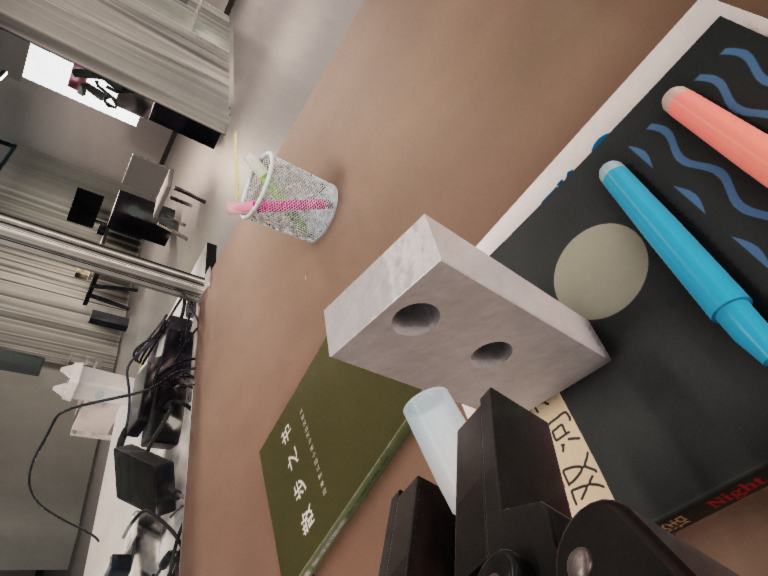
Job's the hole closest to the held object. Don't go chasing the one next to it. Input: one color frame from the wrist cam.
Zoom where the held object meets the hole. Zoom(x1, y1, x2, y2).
zoom(290, 260, 520, 490)
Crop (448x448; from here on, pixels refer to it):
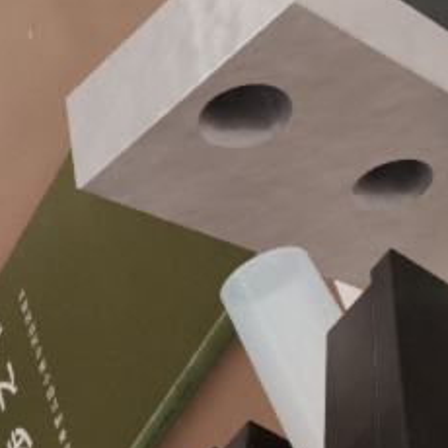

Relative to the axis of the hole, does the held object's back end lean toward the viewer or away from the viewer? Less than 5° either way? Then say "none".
none

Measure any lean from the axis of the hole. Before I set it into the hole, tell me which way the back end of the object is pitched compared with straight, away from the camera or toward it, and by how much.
Away from the camera by 3°

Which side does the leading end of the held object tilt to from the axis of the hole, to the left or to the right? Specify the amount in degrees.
12° left

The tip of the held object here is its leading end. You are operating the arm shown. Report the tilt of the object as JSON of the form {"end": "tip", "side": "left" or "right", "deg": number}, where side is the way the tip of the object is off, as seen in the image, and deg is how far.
{"end": "tip", "side": "left", "deg": 12}

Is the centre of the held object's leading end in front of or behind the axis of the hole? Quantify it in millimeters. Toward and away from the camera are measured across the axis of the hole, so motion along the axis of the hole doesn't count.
0 mm

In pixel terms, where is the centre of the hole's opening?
[245, 116]

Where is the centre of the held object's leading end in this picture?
[264, 277]

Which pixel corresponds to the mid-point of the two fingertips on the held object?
[340, 407]

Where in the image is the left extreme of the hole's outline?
[198, 129]

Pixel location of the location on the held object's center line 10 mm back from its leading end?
[293, 331]

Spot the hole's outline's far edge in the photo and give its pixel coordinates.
[252, 145]

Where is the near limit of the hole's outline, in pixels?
[237, 86]

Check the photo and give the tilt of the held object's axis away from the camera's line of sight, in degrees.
65

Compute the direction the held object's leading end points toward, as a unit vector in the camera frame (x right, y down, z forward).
[-0.39, -0.68, 0.63]

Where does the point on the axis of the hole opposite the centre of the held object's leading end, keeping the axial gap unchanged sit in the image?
[288, 269]

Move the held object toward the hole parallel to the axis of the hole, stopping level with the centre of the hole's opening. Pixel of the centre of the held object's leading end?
[224, 124]

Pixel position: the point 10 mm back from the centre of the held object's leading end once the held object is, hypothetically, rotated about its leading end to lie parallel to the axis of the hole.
[279, 334]

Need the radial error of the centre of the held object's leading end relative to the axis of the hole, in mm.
4

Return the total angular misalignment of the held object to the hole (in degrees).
13
